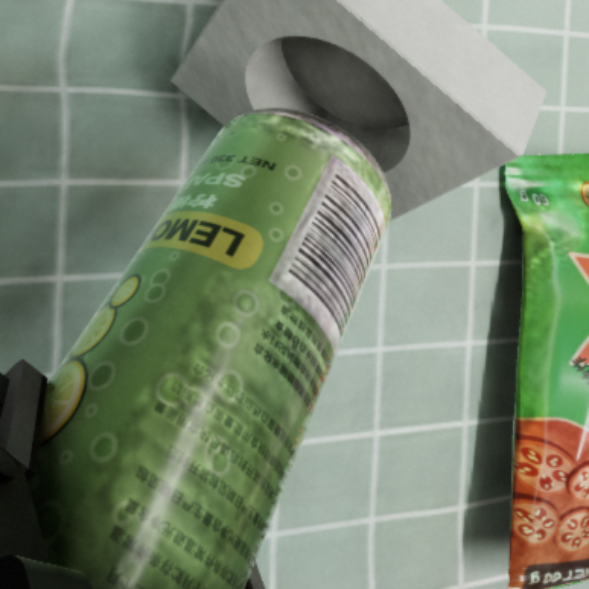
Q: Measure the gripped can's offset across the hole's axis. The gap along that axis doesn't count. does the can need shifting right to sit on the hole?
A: no
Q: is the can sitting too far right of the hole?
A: yes
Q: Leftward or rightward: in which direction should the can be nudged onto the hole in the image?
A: Leftward
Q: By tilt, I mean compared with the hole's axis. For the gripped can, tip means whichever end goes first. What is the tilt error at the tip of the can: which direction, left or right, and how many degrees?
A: Left, 4°
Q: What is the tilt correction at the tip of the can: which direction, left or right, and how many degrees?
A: Right, 4°
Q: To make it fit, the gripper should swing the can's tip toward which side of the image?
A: Right
